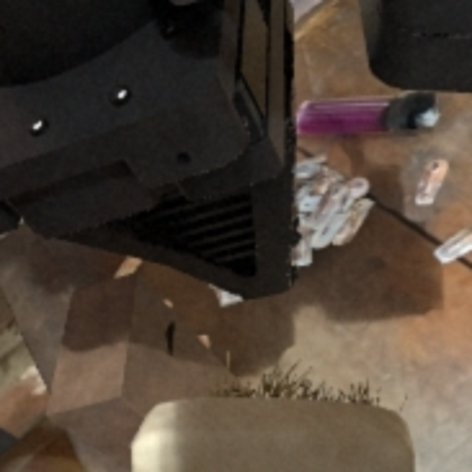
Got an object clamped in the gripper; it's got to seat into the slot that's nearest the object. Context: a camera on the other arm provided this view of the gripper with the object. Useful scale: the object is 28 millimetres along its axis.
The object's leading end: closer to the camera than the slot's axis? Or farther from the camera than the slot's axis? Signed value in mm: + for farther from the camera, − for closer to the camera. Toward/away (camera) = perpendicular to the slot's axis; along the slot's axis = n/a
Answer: -4.9
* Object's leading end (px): (221, 295)
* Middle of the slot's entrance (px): (169, 336)
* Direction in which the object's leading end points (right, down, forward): [-0.88, 0.31, 0.36]
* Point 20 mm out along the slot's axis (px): (221, 321)
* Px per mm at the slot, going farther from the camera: 1.3
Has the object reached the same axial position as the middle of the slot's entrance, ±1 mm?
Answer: No
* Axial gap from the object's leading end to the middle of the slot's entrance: 24.4 mm
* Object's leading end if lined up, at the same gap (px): (233, 318)
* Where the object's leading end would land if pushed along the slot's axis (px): (156, 314)
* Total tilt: 5°
